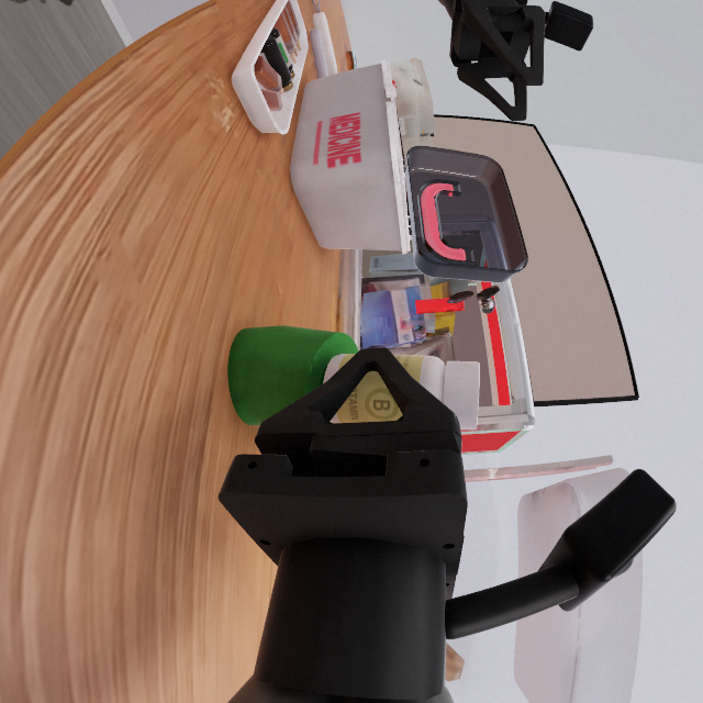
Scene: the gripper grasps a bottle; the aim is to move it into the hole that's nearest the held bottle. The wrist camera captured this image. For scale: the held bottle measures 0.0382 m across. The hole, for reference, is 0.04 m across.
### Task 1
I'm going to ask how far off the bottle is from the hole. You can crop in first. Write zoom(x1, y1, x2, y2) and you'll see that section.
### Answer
zoom(250, 180, 530, 460)
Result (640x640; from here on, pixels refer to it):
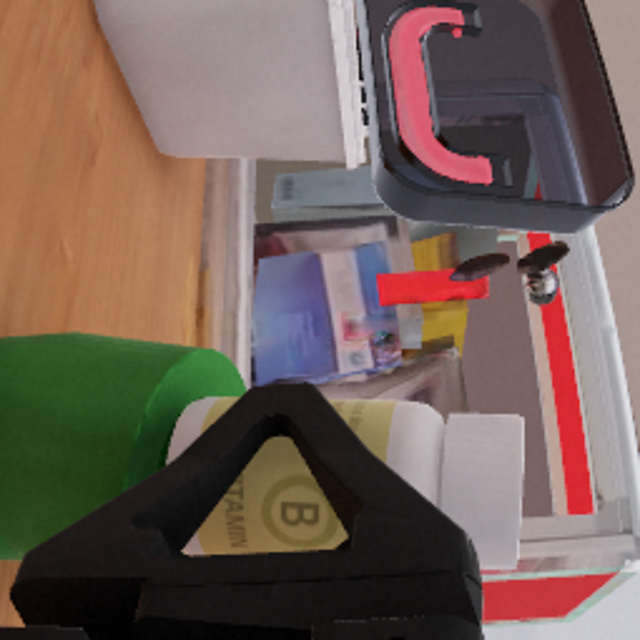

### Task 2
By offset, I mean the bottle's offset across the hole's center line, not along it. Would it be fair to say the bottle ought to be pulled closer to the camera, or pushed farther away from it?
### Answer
pushed

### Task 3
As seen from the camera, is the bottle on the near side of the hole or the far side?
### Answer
near

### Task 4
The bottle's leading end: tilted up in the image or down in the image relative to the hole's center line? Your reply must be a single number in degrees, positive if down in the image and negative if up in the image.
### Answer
+8

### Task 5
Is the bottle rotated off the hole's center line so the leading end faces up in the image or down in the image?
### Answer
down

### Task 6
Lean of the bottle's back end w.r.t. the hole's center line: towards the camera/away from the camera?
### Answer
away

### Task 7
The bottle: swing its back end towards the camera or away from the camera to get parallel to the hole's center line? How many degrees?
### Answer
6 degrees towards

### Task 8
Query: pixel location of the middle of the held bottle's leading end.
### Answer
(191, 477)

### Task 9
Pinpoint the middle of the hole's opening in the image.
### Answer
(196, 476)

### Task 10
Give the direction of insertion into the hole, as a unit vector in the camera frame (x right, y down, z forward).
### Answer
[-0.89, -0.14, 0.44]

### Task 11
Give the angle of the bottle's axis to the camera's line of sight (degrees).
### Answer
68

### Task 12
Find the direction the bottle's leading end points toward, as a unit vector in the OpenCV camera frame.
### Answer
[-0.94, -0.02, 0.33]

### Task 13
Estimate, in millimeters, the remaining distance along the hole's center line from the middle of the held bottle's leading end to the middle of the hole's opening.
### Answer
4.1 mm

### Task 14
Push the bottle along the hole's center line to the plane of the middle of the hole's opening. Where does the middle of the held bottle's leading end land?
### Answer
(176, 474)

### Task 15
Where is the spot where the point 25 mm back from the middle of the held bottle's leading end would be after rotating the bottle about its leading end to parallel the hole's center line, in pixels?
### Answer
(289, 498)

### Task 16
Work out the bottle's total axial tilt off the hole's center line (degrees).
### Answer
10
